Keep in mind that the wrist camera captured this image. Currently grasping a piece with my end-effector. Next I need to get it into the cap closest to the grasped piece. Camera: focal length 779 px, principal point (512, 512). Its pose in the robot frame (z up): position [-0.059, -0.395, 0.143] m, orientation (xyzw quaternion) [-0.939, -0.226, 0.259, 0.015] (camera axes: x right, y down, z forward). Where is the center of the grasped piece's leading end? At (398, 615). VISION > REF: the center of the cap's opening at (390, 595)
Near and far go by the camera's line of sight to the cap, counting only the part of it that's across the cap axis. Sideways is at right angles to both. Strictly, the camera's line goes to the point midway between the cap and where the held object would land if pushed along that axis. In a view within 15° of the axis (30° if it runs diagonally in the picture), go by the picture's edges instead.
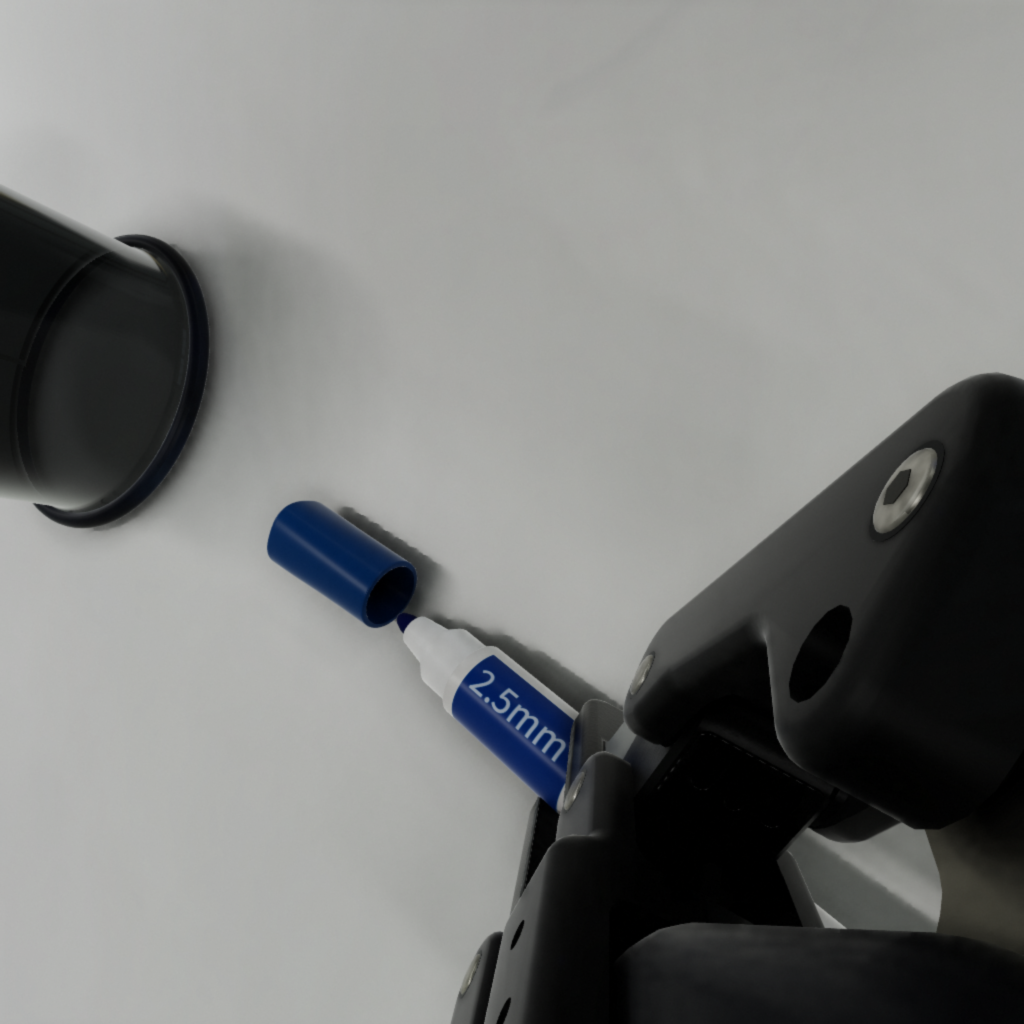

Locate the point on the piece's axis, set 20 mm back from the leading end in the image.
(459, 668)
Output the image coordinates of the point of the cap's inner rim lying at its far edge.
(405, 605)
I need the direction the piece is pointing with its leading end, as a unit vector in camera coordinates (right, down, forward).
[-0.69, -0.44, 0.58]
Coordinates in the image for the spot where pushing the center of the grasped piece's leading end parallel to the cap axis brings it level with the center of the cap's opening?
(387, 607)
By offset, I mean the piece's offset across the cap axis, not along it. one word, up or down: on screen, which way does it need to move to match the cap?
up
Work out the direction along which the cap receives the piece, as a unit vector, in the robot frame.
[-1.00, 0.00, 0.00]
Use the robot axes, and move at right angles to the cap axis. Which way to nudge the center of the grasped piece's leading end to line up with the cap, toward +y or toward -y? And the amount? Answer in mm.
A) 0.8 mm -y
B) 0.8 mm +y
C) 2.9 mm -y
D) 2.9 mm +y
D
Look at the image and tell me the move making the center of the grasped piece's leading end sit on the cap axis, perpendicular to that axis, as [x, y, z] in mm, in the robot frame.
[0.0, 2.9, 0.6]
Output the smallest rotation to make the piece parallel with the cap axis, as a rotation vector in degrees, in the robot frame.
[0, 6, 3]
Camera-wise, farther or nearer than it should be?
Farther
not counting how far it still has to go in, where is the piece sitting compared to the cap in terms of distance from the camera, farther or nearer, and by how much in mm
farther, 1.4 mm
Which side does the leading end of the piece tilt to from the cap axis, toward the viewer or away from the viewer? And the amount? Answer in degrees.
Away, 5°
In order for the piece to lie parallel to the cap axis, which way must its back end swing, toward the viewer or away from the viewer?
Away
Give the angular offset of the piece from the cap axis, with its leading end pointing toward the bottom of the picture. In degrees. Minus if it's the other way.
-5
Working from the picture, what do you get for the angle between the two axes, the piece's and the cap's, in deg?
7°
